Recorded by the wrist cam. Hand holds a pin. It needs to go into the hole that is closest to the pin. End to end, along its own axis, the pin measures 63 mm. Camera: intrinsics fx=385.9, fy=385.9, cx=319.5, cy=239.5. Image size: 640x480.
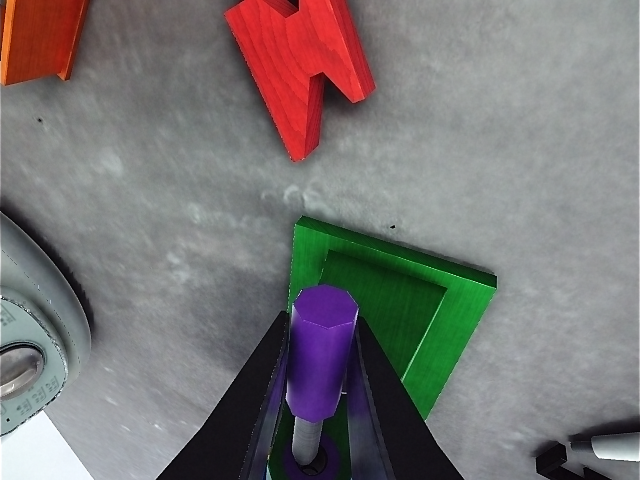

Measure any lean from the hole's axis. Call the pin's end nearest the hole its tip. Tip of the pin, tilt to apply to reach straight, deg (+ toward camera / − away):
-4°

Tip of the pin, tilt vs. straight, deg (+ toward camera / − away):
4°

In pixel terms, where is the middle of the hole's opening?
(311, 458)

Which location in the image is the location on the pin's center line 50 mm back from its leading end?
(320, 344)

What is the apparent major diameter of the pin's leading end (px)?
22 px

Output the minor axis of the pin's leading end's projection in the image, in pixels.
21 px

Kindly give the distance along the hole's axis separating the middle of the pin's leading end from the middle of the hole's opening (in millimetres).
0.8 mm

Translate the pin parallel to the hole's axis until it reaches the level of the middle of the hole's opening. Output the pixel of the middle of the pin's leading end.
(303, 457)

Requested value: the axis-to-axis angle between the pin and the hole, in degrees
4°
